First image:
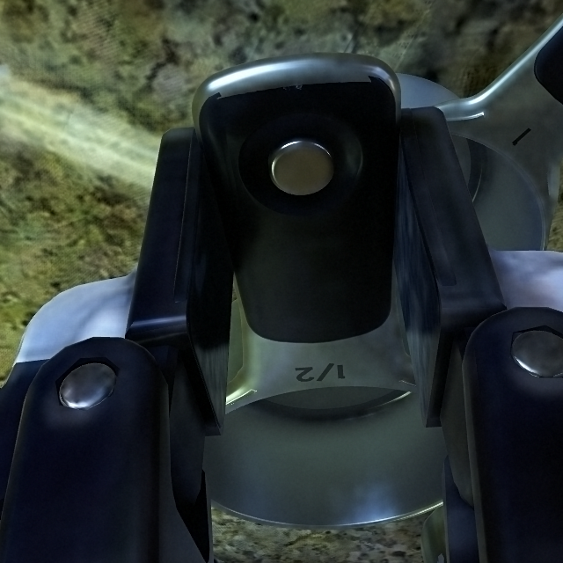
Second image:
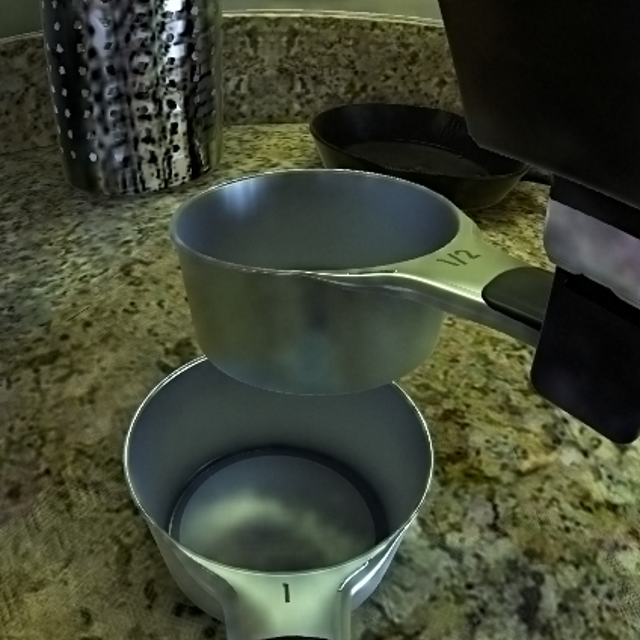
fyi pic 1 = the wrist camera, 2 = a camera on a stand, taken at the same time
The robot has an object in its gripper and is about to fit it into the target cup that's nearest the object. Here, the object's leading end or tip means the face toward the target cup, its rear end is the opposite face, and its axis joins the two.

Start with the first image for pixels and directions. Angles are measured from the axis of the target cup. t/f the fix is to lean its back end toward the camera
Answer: true

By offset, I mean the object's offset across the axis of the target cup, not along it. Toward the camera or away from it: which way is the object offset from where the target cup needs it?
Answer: Away

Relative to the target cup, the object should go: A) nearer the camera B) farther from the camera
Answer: A

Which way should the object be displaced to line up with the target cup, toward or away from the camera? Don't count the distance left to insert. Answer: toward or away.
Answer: toward

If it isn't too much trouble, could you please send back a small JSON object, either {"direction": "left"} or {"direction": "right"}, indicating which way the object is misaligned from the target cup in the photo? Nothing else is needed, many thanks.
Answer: {"direction": "left"}
